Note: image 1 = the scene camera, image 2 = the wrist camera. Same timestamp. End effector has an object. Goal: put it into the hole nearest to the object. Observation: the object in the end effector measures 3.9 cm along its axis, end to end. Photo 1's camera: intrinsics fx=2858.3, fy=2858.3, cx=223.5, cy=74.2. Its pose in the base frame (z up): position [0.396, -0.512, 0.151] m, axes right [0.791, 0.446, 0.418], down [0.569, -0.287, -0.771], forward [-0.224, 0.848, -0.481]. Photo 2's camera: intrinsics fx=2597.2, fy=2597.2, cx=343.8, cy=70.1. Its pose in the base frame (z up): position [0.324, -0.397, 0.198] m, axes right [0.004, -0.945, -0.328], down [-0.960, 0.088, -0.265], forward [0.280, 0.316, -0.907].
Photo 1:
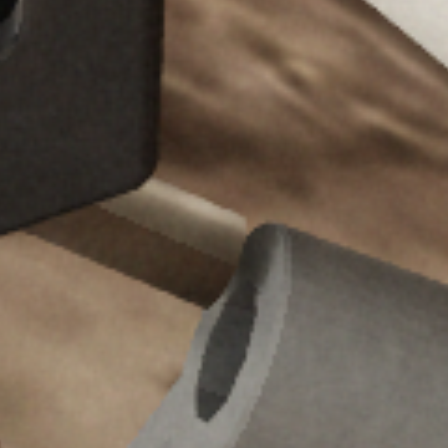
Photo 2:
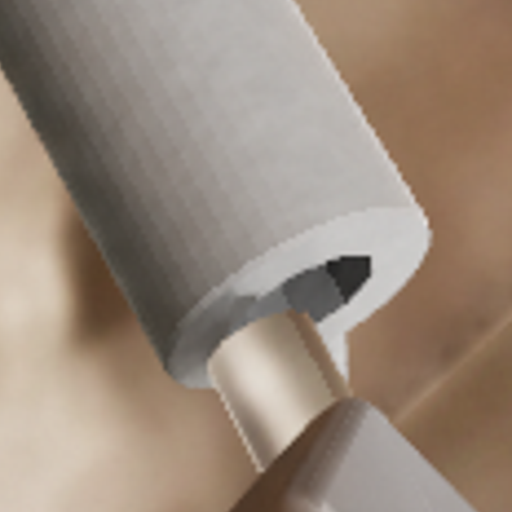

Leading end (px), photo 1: [222, 262]
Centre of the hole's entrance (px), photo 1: [225, 350]
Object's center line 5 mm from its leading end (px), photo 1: [163, 236]
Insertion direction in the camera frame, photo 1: [0.91, 0.34, 0.24]
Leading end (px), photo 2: [259, 344]
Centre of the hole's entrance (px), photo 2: [301, 303]
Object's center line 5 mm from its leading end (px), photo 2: [292, 406]
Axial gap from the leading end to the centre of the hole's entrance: 2.8 mm
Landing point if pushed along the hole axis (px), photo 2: [239, 310]
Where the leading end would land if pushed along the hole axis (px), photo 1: [255, 274]
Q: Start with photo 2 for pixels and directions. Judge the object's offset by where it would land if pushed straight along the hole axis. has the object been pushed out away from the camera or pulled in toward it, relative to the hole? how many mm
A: pulled in toward the camera, 4.9 mm
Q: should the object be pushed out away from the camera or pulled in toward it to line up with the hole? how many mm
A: pushed out away from the camera, 4.9 mm
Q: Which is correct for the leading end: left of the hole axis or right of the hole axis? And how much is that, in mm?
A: Left, 3.9 mm
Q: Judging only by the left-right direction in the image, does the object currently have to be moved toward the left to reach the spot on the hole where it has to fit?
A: No
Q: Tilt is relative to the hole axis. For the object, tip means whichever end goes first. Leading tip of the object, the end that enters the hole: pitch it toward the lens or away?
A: Toward the lens
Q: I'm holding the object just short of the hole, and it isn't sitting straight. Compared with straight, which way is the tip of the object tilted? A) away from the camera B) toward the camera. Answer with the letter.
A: A
